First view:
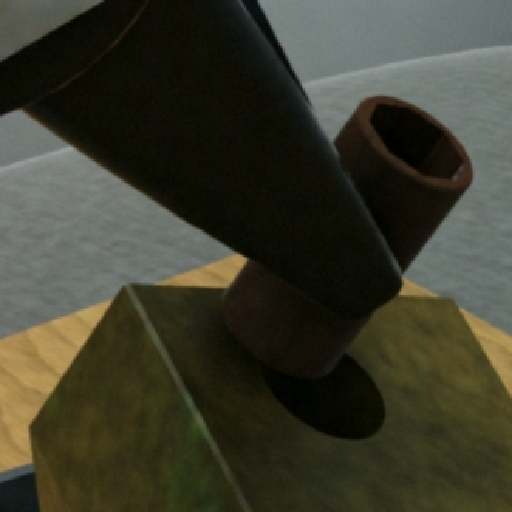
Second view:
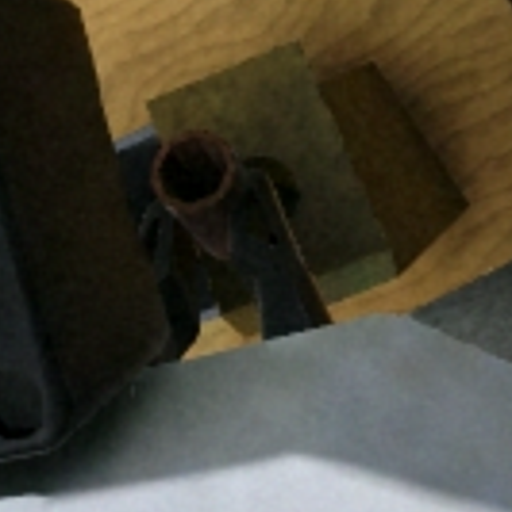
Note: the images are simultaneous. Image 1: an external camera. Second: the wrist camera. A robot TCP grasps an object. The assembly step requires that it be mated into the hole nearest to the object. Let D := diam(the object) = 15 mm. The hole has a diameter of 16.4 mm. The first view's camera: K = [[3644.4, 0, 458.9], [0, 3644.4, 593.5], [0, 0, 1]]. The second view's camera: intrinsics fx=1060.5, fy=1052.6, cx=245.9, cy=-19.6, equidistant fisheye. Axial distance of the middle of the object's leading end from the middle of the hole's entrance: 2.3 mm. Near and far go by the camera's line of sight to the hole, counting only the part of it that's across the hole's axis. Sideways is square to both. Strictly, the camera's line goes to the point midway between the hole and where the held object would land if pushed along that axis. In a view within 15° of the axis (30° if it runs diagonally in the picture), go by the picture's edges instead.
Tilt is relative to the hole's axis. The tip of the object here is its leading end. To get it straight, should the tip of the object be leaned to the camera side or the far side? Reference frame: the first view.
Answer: Lean it 4° to the far side.
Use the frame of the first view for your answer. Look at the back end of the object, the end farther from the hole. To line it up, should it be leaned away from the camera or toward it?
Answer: Toward it
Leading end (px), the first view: (277, 332)
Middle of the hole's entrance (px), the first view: (322, 385)
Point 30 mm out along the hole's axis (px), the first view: (456, 203)
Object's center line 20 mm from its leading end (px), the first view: (369, 206)
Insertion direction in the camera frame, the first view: [-0.51, 0.63, 0.58]
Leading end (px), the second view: (235, 225)
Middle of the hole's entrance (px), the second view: (257, 195)
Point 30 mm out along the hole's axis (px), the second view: (226, 142)
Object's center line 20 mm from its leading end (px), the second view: (208, 190)
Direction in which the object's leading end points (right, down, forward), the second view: [0.24, 0.52, 0.82]
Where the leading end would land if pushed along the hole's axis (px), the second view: (238, 228)
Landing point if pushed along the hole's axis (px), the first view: (267, 345)
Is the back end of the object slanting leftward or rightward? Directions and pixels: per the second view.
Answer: It slants leftward.
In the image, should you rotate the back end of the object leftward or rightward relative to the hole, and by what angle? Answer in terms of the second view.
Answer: Rightward, 3°
